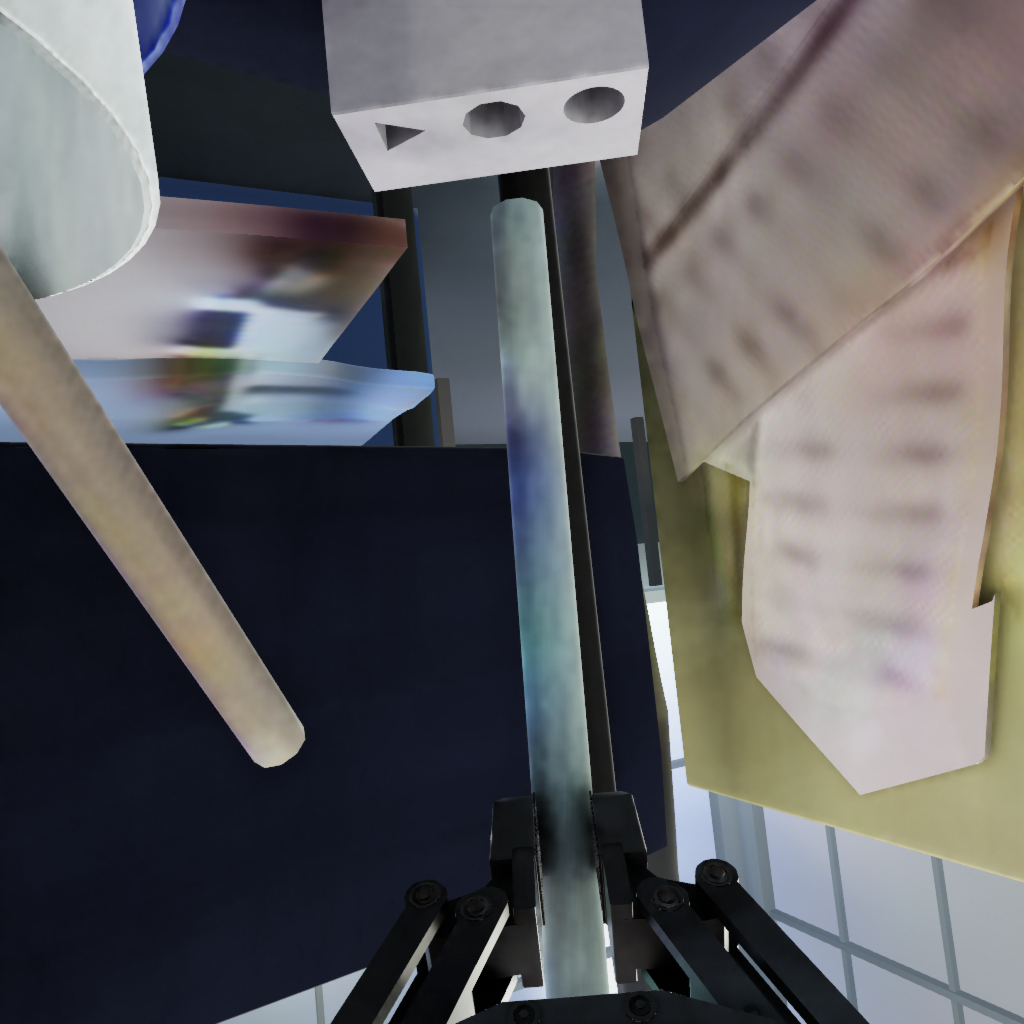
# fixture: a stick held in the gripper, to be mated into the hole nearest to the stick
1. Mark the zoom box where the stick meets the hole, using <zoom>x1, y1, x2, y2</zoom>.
<zoom>320, 40, 700, 420</zoom>
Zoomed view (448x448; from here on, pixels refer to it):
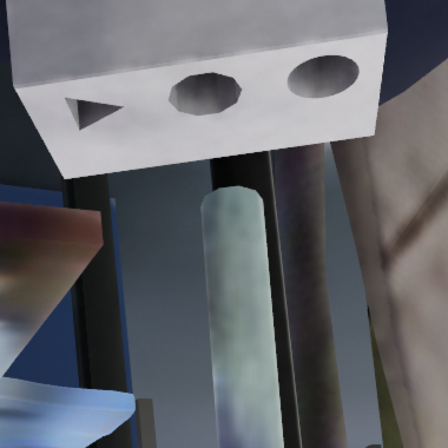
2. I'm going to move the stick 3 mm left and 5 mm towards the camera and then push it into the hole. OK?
No. Tilt the stick's tail end 6° away from the camera, pivoting on its leading end. Then make that move, and push it straight in.
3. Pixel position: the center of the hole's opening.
[205, 94]
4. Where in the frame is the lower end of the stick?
[231, 203]
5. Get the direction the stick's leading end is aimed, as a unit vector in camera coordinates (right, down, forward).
[-0.07, -0.98, 0.18]
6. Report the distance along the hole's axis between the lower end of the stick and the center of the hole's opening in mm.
21 mm
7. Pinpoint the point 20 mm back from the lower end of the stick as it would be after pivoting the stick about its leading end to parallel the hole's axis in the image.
[241, 296]
